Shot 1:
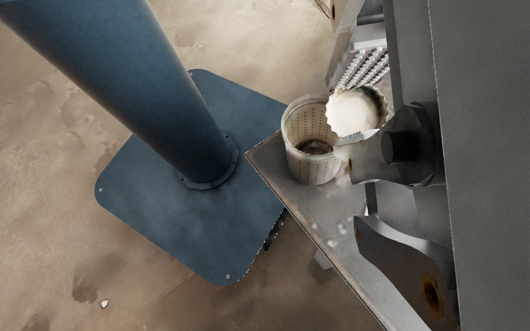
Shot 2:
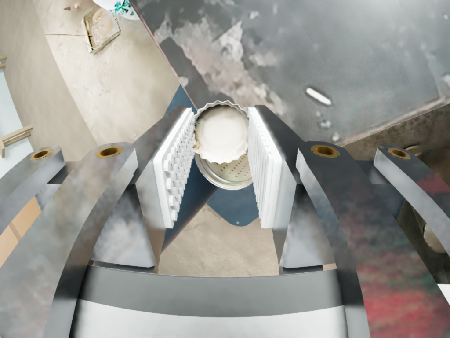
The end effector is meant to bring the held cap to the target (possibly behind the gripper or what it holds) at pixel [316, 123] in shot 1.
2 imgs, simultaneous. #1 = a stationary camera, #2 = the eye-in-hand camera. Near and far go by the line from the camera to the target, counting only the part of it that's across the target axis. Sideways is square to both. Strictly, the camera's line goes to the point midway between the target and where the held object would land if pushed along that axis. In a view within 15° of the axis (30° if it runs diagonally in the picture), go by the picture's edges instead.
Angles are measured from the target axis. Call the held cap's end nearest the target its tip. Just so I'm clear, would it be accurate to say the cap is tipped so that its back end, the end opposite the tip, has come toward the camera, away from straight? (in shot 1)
Yes
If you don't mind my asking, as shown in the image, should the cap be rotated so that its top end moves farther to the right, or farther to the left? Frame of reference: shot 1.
Its top end should move 6° farther to the left.
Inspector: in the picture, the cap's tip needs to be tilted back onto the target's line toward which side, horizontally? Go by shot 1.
Right
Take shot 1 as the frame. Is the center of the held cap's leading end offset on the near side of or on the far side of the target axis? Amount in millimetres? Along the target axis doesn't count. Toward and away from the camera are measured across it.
5 mm to the far side
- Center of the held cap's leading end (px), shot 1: (354, 113)
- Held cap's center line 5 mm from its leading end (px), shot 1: (356, 111)
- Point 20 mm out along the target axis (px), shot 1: (318, 101)
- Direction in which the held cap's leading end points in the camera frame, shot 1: [0.11, -0.04, 0.99]
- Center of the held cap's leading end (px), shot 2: (221, 129)
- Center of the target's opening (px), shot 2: (225, 158)
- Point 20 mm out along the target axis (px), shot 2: (207, 175)
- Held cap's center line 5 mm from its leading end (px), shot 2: (220, 133)
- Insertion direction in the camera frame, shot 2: [0.40, -0.42, 0.81]
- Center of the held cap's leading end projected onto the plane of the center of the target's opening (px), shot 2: (227, 125)
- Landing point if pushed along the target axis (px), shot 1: (351, 121)
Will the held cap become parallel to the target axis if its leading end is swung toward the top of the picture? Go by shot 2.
No
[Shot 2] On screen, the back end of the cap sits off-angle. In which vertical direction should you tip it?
Up
